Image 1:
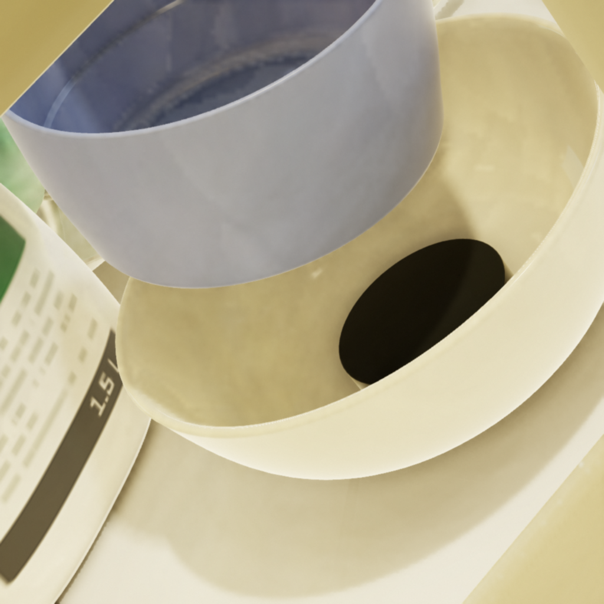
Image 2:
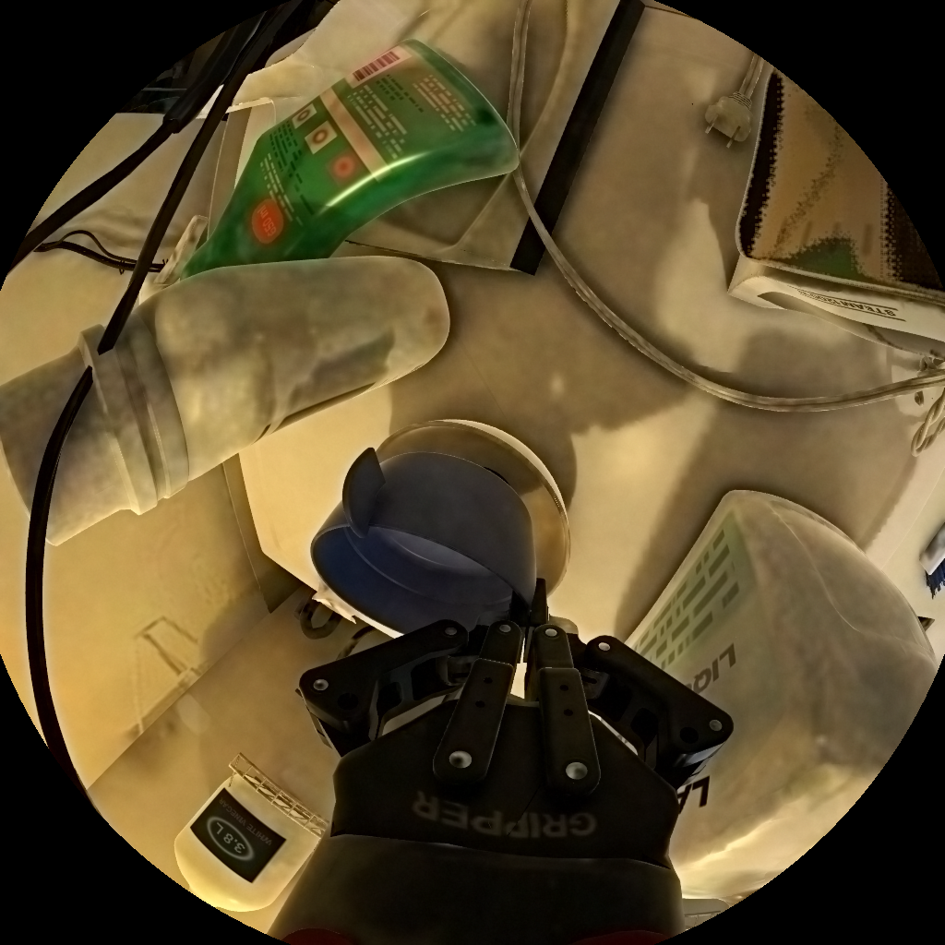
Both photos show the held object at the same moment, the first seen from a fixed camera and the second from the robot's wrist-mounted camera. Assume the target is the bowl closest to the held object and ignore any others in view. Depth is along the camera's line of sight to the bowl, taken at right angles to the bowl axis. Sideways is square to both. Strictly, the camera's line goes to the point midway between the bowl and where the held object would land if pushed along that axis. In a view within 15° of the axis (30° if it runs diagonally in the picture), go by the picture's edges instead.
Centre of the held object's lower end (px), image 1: (263, 163)
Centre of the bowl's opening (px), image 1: (347, 212)
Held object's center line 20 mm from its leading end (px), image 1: (238, 100)
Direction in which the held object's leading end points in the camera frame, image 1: [0.30, 0.72, 0.62]
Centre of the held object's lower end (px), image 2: (445, 518)
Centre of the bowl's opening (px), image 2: (456, 533)
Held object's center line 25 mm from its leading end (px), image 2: (431, 555)
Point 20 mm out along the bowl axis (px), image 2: (442, 552)
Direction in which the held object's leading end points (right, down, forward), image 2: [0.23, -0.64, 0.73]
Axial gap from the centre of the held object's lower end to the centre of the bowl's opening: 15 mm
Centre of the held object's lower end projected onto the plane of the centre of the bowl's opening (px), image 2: (457, 504)
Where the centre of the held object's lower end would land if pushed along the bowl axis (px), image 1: (296, 204)

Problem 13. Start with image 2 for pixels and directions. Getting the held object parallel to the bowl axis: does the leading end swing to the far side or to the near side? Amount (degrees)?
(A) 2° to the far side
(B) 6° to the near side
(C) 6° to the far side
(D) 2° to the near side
C

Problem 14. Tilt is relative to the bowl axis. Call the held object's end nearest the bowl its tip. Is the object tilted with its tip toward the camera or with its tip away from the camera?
It's tilted 6° with its tip toward the camera.

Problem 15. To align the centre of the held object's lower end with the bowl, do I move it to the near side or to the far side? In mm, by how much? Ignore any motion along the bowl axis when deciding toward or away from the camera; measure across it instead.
18 mm to the far side

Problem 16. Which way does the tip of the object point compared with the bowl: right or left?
Left

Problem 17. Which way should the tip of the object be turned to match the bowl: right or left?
Right

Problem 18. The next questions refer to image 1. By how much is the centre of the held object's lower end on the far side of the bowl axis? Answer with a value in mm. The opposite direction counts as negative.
19

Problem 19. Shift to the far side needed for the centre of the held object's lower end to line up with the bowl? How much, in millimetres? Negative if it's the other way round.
-19
